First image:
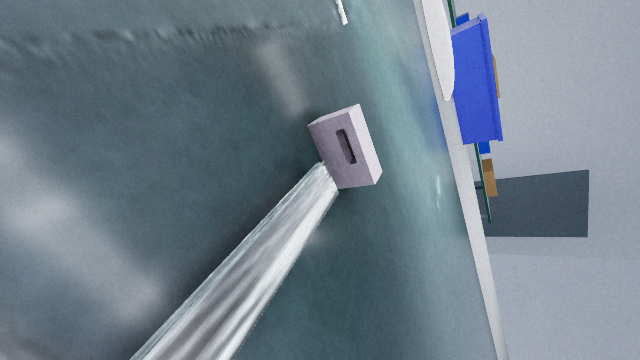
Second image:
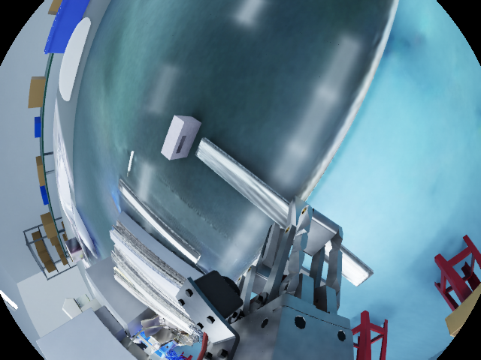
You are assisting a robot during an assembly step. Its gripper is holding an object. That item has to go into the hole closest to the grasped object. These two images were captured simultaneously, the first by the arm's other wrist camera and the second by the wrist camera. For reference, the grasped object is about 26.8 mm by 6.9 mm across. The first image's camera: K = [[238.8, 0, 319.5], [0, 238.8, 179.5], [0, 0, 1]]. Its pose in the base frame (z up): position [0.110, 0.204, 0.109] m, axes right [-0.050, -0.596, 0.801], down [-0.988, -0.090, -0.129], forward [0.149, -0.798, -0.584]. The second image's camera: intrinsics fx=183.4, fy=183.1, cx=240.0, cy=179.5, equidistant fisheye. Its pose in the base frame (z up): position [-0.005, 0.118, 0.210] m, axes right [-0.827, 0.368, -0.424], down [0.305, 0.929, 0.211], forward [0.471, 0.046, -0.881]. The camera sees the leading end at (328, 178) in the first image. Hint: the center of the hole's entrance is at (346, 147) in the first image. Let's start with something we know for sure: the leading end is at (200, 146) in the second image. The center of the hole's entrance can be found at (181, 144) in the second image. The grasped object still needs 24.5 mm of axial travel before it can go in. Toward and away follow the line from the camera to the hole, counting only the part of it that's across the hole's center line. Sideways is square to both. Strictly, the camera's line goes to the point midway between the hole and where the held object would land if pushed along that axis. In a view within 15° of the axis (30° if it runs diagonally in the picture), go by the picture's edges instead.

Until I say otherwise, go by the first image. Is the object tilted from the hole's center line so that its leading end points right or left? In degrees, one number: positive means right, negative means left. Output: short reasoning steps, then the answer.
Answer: Leading end at (328, 178)
50 mm back along its center line: (293, 222)
If it were straight, that would be at (288, 223)
The difference has a component of 3.6 px right
At about 1.85 px/mm, that's 3.6 / 1.85 = 1.9 mm
Its rear end leans asin(1.9 / 50) = 2° that way, so its leading end points left
=> -2
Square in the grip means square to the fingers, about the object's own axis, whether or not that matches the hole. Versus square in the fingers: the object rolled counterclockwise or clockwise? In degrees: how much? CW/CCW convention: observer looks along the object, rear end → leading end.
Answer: 1° clockwise
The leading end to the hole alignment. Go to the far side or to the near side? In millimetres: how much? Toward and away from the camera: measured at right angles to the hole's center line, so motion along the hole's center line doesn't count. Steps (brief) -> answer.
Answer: The first image: leading end at (328, 178), hole at (346, 147)
The second image: leading end at (200, 146), hole at (181, 144)
Let g be the gap along the axis, d the offset away from the first image's camera, and s the offset to the right in the first image
s ≈ 5.5 mm
In the first image it looks 23.9 mm out along the axis: 0.54 g + 0.84 d - 0.02 s = 23.9
In the second image it looks 21.3 mm out along the axis: 0.82 g + 0.3 d - 0.49 s = 21.3
Solving: g = 24.6 mm, d = 12.8 mm
=> 12.8 mm to the near side
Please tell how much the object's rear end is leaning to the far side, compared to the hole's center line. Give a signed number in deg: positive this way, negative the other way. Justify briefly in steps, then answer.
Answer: Leading end at (328, 178)
50 mm back along its center line: (293, 222)
If it were straight, that would be at (288, 223)
The difference has a component of 3.7 px to the near side
At about 1.1 px/mm, that's 3.7 / 1.1 = 3.4 mm
Its rear end leans asin(3.4 / 50) = 4° that way, so its leading end points to the far side
=> -4
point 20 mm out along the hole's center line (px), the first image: (335, 158)
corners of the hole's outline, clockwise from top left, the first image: (334, 131), (344, 128), (357, 163), (348, 164)
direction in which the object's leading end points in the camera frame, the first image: [0.39, -0.48, 0.78]
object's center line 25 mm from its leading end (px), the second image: (213, 156)
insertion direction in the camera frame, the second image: [-0.78, -0.58, 0.23]
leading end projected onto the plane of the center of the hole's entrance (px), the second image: (188, 137)
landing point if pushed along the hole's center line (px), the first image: (341, 162)
